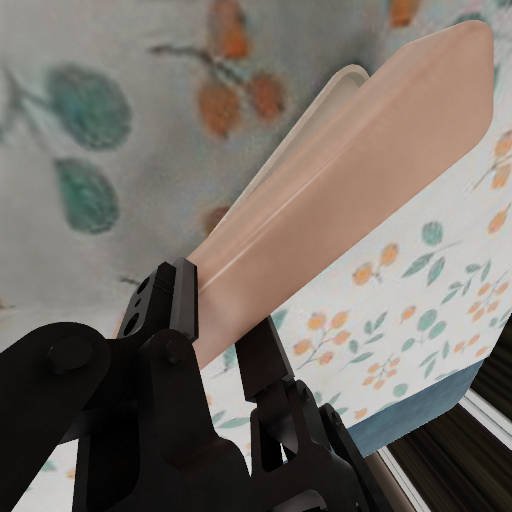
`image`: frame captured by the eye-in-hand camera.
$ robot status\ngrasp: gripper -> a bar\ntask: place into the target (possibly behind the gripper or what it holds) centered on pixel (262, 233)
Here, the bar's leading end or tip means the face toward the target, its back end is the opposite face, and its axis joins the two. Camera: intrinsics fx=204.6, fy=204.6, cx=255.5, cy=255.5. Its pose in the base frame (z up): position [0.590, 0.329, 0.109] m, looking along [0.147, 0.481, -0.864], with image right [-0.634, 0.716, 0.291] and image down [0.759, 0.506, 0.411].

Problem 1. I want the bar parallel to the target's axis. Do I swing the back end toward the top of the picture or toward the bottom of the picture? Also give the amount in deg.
7° up
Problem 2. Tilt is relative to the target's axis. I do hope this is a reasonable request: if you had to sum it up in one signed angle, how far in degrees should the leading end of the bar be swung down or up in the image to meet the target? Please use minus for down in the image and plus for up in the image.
-7°
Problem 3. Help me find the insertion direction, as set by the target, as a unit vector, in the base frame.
[0.00, 0.00, -1.00]
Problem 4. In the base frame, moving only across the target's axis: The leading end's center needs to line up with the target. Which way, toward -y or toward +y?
+y
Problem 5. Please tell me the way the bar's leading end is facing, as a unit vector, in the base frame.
[-0.11, -0.06, -0.99]
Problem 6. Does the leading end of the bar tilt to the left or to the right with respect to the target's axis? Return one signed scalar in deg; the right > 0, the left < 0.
2
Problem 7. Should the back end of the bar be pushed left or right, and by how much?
Right, 2°
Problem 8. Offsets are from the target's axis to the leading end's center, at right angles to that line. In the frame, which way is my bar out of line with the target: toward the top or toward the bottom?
top
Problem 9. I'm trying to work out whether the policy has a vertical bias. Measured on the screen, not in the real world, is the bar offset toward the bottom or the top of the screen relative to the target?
Top
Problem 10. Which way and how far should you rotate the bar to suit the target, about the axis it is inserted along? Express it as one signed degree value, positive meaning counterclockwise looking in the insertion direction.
+6°
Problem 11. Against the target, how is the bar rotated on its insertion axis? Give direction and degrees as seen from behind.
Clockwise 6°
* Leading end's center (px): (261, 242)
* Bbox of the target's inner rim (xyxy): [142, 59, 389, 350]
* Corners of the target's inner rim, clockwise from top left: (354, 59), (389, 129), (200, 350), (142, 330)
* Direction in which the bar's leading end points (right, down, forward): [-0.26, -0.52, 0.81]
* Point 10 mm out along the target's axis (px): (268, 238)
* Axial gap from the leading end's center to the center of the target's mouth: 24.4 mm
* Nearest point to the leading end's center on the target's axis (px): (277, 247)
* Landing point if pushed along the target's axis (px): (248, 228)
